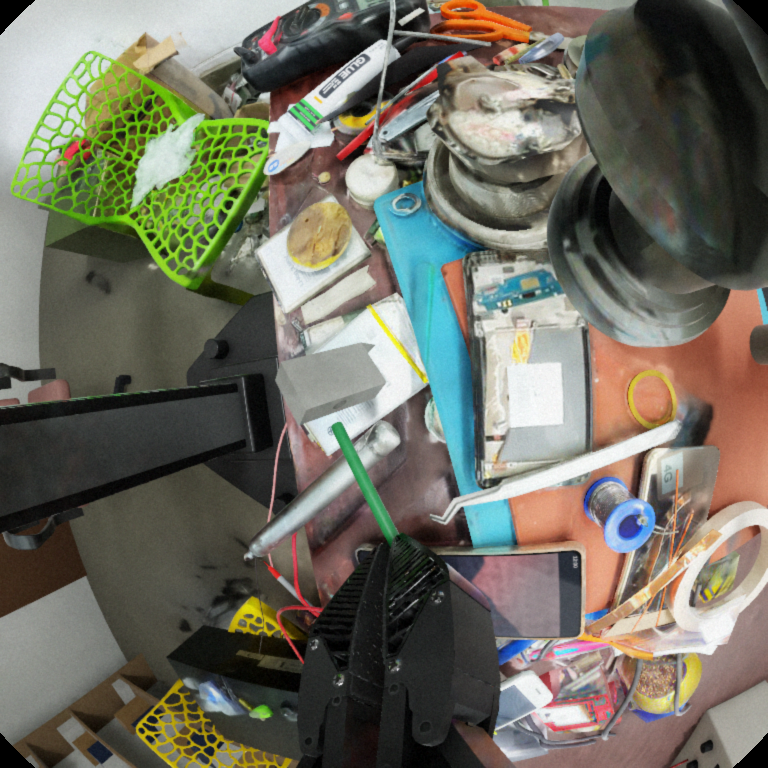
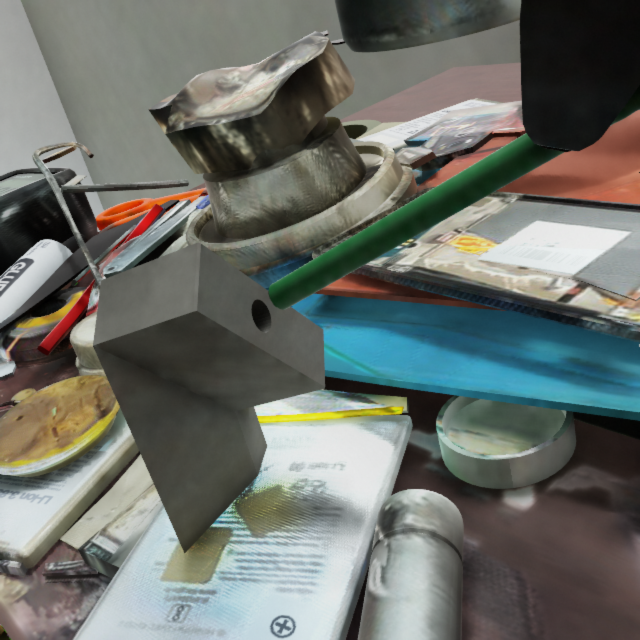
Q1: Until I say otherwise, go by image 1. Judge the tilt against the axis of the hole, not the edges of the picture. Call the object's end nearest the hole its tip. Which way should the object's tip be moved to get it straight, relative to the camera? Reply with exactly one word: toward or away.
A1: toward
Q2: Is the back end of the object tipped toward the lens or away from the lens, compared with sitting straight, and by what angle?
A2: Toward the lens, 10°
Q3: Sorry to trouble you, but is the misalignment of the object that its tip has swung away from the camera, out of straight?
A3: Yes
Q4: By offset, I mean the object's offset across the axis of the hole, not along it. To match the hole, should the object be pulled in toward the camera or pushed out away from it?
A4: Pushed out
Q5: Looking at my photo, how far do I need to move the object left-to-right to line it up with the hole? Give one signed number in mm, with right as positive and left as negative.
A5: +7.0 mm
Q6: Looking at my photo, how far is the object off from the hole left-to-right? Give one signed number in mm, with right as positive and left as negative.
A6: -7.0 mm
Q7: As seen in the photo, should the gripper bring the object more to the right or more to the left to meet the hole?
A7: It should bring it more to the right.
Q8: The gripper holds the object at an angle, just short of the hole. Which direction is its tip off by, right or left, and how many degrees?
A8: Right, 4 degrees
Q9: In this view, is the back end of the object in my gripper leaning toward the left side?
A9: Yes
